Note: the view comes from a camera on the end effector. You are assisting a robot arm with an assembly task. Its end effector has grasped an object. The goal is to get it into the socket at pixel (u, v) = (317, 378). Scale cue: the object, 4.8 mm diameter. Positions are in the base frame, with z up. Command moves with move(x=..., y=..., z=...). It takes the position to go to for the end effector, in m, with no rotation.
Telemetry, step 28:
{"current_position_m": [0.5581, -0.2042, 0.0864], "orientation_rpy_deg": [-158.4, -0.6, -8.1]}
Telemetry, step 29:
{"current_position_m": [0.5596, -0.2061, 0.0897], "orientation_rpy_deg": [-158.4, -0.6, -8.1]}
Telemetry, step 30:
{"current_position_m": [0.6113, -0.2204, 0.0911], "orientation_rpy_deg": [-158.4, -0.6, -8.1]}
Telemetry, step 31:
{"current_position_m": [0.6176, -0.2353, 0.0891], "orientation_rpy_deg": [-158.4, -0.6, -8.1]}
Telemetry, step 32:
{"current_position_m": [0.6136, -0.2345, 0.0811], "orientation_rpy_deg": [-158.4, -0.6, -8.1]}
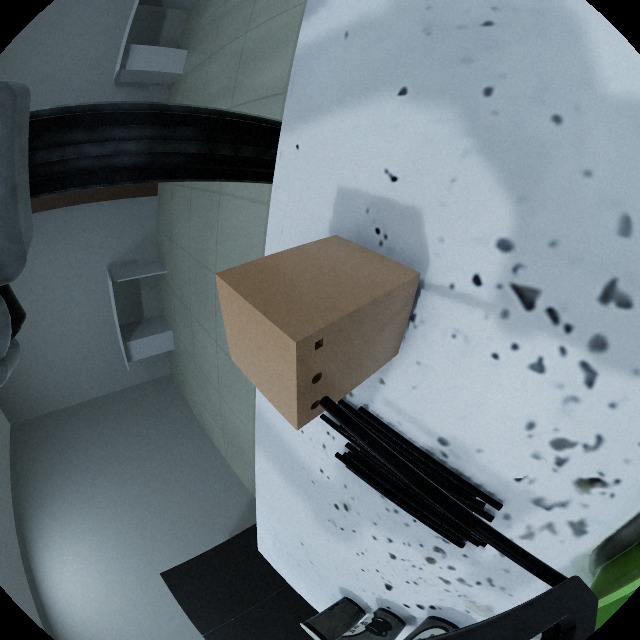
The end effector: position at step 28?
[0.5581, -0.2042, 0.0864]
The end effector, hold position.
move(x=0.6136, y=-0.2345, z=0.0811)
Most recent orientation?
[-158.4, -0.6, -8.1]
